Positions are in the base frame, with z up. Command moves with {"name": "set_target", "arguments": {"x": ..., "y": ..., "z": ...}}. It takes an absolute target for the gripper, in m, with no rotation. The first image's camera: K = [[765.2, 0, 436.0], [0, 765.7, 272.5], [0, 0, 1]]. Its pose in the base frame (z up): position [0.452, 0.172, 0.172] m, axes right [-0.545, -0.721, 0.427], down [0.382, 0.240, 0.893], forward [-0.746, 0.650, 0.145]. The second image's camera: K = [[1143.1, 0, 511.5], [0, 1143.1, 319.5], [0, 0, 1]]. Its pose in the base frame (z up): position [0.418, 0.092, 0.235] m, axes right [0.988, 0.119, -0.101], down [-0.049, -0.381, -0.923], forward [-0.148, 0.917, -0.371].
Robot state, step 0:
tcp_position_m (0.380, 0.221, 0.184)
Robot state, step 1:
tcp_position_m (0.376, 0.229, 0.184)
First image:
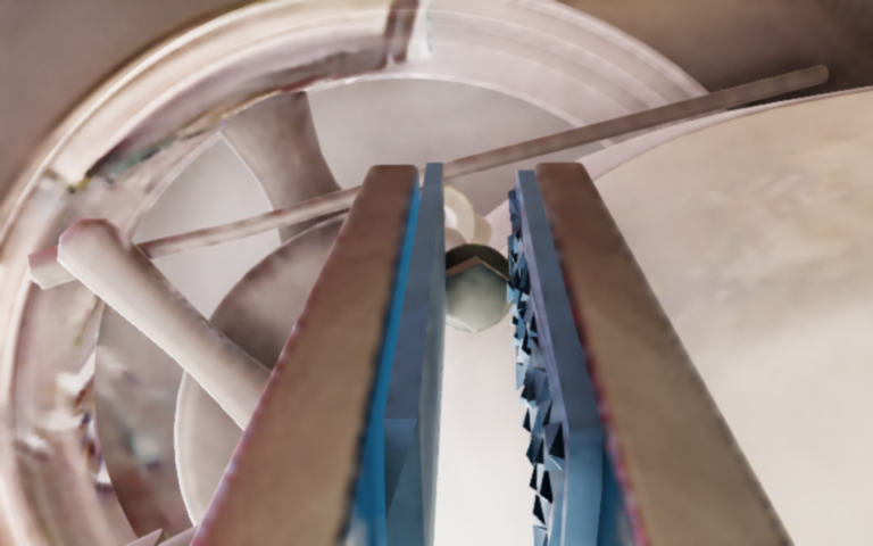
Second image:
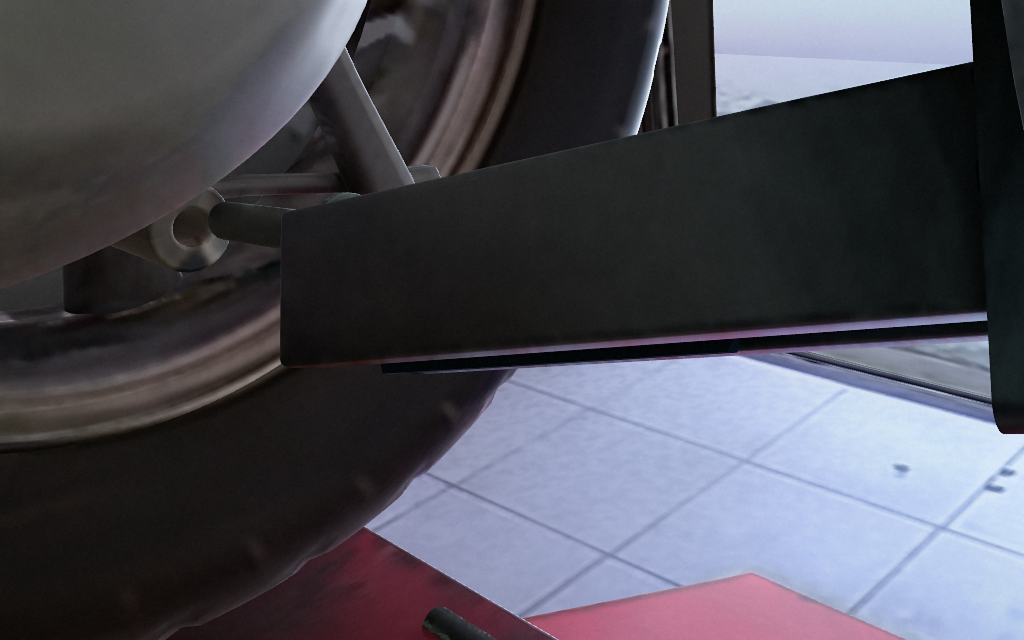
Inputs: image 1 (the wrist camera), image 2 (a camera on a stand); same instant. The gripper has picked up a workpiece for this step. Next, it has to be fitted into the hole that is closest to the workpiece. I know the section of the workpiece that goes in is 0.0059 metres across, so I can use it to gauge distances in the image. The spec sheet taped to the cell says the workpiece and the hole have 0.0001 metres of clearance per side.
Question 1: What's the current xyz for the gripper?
(0.376, 0.229, 0.184)

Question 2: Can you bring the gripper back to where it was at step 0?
{"name": "set_target", "arguments": {"x": 0.380, "y": 0.221, "z": 0.184}}

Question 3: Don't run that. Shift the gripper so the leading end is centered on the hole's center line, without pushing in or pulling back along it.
{"name": "set_target", "arguments": {"x": 0.376, "y": 0.229, "z": 0.181}}
